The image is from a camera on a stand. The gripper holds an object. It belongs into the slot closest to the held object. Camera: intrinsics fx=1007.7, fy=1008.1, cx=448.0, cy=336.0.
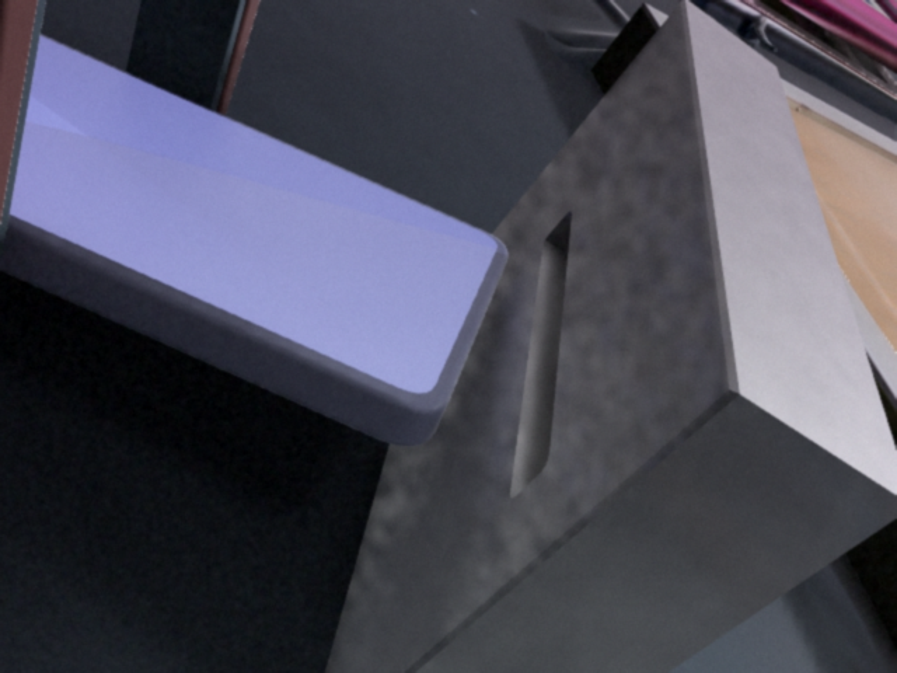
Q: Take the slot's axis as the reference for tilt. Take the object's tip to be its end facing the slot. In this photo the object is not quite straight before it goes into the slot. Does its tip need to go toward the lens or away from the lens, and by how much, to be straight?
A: Away from the lens, 13°
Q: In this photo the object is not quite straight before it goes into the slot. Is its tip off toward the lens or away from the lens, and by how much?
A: Toward the lens, 13°
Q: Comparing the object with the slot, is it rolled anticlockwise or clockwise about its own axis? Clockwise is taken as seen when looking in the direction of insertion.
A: anticlockwise
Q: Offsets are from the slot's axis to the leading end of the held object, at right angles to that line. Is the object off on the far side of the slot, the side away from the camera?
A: Yes
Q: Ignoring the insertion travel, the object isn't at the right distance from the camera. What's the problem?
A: It's too far from the camera.
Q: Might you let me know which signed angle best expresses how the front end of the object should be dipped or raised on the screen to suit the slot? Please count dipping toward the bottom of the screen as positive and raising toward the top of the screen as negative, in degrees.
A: +8°
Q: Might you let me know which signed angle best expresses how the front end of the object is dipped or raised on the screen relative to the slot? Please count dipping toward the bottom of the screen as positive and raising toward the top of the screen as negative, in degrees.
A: -8°
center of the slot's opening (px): [545, 331]
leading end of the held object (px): [476, 334]
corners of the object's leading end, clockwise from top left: [513, 245], [445, 411], [425, 455], [498, 280]
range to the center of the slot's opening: 17.0 cm
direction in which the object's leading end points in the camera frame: [0.91, 0.41, -0.01]
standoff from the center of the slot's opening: 8 mm
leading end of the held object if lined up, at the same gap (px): [508, 308]
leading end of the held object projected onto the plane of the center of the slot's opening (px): [511, 355]
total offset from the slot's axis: 12 mm
